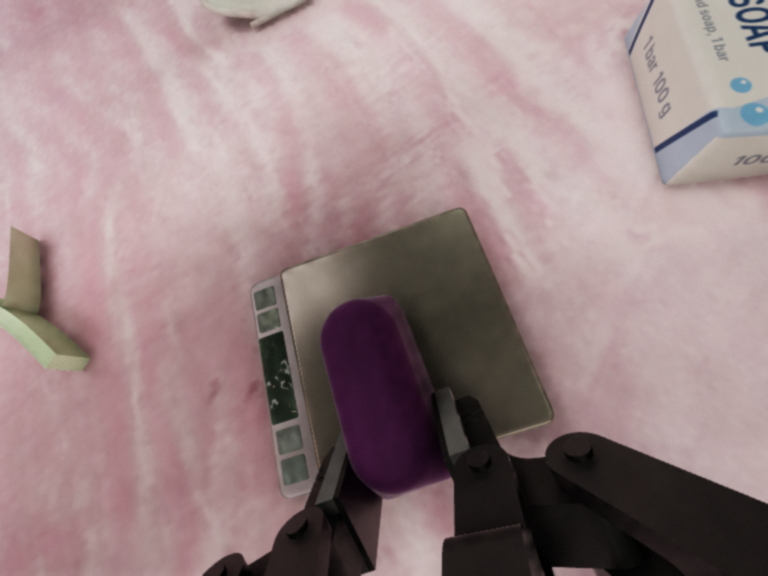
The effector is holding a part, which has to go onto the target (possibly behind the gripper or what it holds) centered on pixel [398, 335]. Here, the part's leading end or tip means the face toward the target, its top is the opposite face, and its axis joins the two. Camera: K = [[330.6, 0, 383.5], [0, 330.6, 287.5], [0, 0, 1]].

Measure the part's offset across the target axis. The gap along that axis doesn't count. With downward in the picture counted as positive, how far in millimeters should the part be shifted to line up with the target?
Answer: -21.9 mm
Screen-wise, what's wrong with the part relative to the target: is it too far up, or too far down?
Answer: It's too far down on the screen.
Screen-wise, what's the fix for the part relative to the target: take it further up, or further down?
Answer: Take it further up on the screen.
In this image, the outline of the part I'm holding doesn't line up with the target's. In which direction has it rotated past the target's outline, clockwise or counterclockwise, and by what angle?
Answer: Counterclockwise, 3°.
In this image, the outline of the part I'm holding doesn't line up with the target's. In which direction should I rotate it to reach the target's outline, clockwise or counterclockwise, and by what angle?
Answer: Clockwise, 3°.
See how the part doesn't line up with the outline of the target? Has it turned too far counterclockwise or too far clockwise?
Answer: counterclockwise
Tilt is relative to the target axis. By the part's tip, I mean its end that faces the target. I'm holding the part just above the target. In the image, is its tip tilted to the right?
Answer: Yes
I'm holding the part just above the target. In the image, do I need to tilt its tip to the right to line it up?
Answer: No
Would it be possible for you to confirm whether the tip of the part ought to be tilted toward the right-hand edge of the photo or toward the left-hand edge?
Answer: It ought to be tilted toward the left-hand edge.
